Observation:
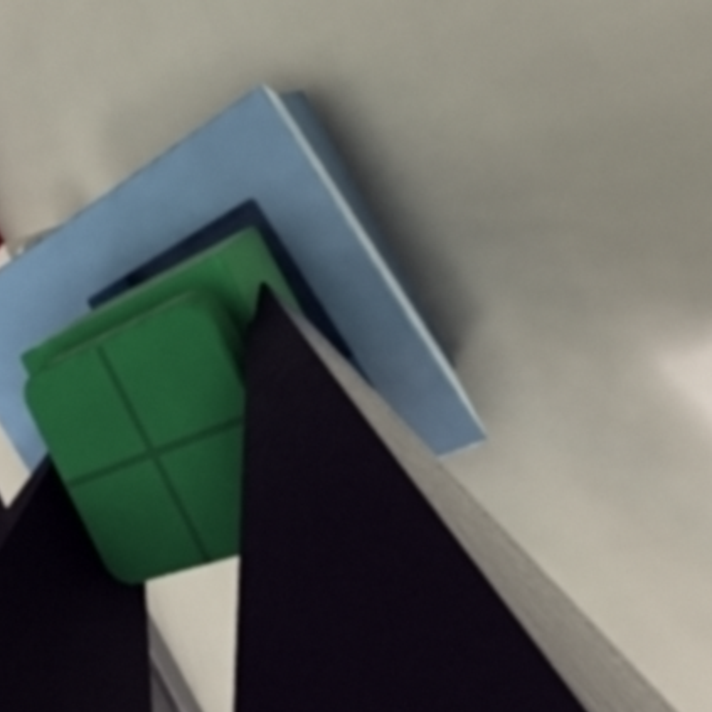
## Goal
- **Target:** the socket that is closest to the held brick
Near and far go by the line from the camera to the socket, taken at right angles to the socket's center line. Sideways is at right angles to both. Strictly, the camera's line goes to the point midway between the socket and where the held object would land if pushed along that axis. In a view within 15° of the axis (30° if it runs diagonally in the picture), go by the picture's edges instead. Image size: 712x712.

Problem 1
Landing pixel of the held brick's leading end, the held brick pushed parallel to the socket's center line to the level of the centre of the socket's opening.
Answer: (218, 352)
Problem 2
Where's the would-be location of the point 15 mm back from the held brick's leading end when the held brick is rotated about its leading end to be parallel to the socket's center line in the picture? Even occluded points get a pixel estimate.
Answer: (187, 414)
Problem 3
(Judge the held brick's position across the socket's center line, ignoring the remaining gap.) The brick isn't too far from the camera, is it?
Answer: Yes, it is.
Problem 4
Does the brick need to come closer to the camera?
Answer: Yes.
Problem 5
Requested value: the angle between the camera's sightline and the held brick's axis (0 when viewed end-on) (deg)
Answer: 30
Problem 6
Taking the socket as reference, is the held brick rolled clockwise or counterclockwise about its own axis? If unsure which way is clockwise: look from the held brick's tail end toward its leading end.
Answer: clockwise
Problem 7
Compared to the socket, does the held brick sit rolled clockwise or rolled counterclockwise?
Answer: clockwise
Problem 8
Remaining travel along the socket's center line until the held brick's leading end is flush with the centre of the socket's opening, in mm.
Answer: 1.6 mm
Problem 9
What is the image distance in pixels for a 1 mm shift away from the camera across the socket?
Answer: 5.6
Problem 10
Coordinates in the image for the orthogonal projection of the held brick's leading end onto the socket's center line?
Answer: (218, 347)
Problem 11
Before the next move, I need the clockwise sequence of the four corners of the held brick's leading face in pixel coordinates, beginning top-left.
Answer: (95, 307), (254, 224), (358, 415), (182, 476)
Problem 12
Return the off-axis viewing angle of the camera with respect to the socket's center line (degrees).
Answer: 29
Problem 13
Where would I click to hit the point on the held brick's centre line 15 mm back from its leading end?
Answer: (183, 408)
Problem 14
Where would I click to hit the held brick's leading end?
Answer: (216, 357)
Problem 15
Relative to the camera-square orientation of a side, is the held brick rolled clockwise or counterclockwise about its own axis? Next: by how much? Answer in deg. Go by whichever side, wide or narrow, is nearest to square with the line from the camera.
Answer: 29 degrees clockwise
